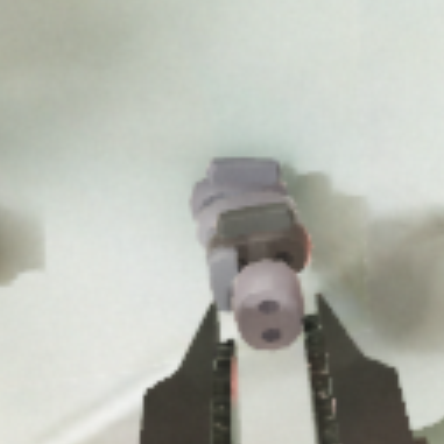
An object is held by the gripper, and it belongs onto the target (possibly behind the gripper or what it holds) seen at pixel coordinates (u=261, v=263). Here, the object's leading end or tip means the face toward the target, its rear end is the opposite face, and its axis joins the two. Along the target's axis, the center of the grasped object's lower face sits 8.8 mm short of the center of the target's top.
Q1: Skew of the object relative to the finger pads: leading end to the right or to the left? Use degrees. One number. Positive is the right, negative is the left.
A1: 0

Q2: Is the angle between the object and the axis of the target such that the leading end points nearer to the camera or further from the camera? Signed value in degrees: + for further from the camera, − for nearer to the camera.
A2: -8

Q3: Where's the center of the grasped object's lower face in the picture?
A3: (267, 292)

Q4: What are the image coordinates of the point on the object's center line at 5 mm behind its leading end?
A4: (269, 312)

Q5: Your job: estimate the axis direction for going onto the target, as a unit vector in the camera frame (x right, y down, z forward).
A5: [-0.17, -0.53, 0.83]

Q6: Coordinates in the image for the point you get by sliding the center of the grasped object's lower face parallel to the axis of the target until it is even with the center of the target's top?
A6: (260, 263)
